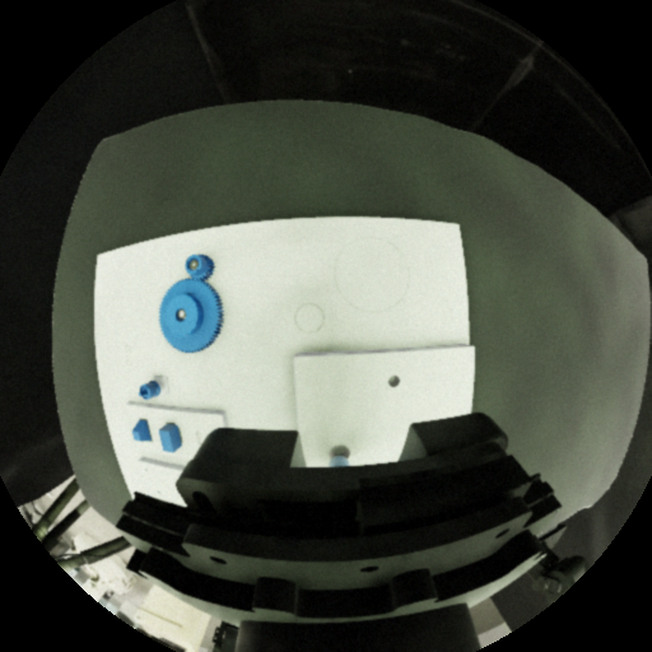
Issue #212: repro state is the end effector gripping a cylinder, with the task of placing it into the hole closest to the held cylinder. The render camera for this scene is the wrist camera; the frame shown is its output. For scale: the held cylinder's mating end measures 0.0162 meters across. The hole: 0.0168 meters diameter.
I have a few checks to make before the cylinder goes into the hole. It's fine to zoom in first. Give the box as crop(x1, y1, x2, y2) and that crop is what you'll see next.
crop(300, 400, 430, 530)
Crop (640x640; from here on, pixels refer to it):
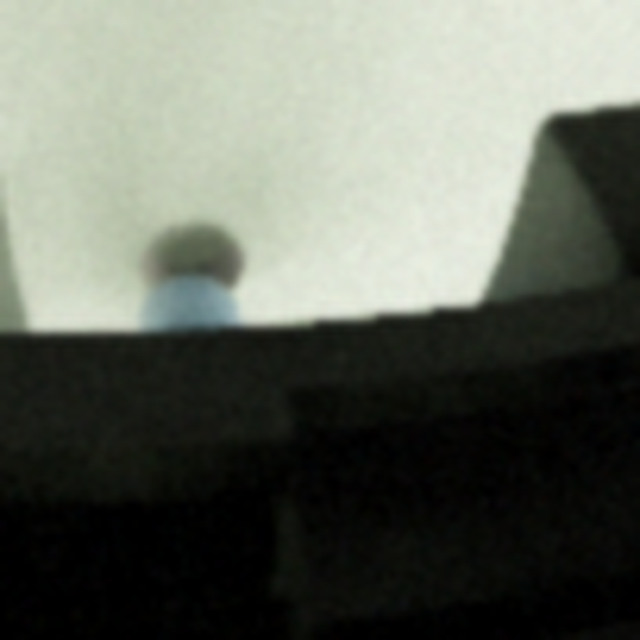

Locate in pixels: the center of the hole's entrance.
(192, 266)

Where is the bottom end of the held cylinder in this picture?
(189, 321)

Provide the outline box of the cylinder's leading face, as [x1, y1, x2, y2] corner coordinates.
[137, 273, 241, 368]

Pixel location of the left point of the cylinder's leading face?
(137, 328)

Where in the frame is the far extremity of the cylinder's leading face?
(195, 368)

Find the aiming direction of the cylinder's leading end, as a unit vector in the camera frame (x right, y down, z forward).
[0.02, 0.26, 0.96]

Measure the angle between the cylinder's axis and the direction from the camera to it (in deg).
17°

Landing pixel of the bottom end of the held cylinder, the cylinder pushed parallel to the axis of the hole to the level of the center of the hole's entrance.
(183, 276)

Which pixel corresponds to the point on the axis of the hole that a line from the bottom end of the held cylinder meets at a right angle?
(199, 311)

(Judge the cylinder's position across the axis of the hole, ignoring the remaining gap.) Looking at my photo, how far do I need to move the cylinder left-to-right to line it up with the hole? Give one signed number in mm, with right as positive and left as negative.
+2 mm

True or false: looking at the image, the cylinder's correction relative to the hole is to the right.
True

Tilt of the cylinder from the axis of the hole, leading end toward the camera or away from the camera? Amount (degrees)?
Can't tell exactly from this view: probably between 7° toward and 24° away. A closer look or another angle would help.

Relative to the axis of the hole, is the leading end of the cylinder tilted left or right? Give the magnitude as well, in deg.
Can't tell exactly from this view: probably between 8° left and 22° right. A closer look or another angle would help.
